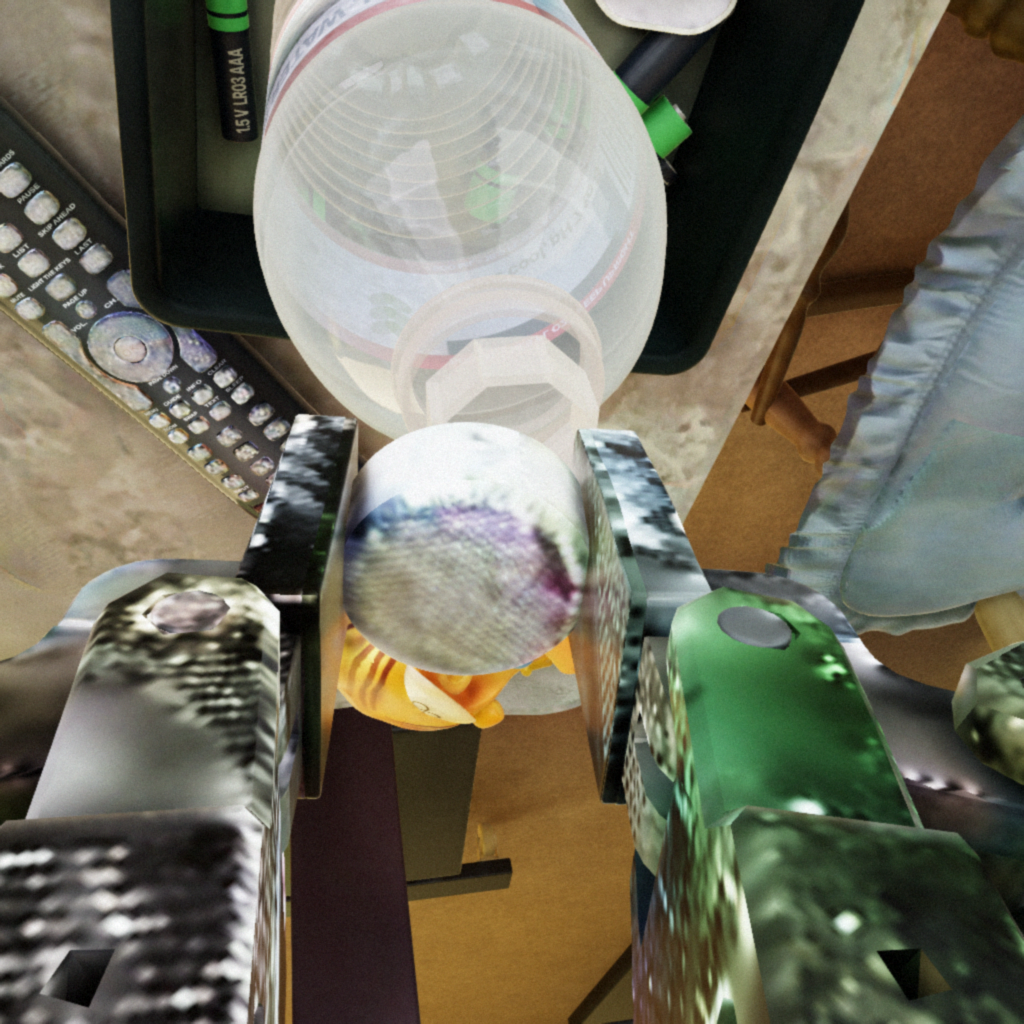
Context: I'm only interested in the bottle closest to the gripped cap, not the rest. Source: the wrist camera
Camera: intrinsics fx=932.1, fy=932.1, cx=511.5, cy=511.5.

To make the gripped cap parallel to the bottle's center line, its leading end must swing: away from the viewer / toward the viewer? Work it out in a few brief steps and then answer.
If it were straight, the gripped cap would be seen about 46° from end-on
It's seen about 37° from end-on
Its rear end leans 46 - 37 = 9° toward the viewer, so its leading end points away from the viewer
Final answer: Toward
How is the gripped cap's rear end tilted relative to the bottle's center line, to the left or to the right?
Left
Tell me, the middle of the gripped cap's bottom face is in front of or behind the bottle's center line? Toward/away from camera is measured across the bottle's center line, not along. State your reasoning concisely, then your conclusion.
Leading end at [466, 526], bottle at [515, 442]
Gap along the axis ≈ 13.7 mm
Pushed straight on, it lands at [452, 445]
Its miss has a component of 9.7 px toward the viewer
Scale that way ≈ 6.26 px/mm
Offset = 9.7 / 6.26 = 1.5 mm
Final answer: In front
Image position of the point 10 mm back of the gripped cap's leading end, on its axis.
[466, 586]
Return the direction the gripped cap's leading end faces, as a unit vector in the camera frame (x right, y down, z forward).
[-0.04, -0.59, 0.81]
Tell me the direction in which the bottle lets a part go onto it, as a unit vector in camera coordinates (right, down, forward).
[-0.16, -0.70, 0.70]
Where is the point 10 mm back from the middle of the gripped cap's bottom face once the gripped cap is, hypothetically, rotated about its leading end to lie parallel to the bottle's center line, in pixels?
[478, 596]
